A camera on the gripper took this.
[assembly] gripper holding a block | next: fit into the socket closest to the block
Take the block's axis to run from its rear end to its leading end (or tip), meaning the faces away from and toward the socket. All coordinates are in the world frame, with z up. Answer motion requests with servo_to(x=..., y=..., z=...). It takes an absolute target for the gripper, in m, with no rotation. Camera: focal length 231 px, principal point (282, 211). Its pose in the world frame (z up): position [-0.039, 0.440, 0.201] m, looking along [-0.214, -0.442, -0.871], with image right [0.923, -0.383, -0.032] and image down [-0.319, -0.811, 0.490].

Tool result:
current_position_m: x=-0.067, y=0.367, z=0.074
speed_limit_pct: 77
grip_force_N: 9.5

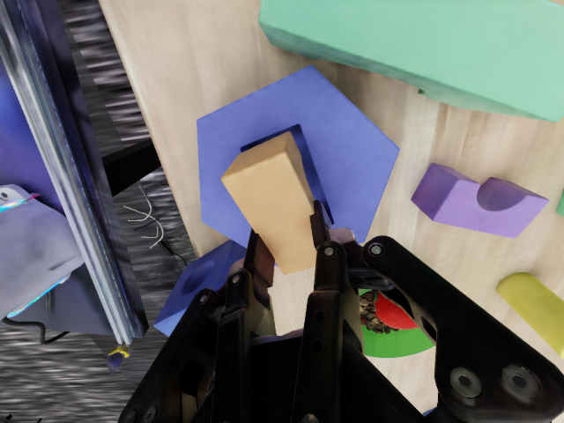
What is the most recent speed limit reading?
77%
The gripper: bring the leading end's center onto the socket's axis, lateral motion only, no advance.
servo_to(x=-0.066, y=0.366, z=0.074)
